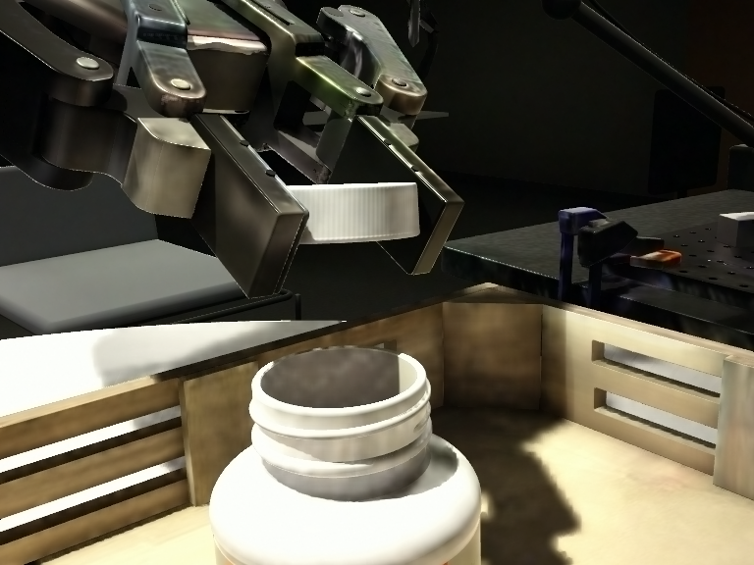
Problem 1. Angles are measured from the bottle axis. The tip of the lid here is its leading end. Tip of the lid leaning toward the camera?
Yes
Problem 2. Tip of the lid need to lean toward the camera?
No
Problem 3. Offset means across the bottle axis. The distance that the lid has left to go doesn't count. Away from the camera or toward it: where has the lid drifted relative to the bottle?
Away from it
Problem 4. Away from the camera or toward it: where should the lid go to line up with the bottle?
Toward it
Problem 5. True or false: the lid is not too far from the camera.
False
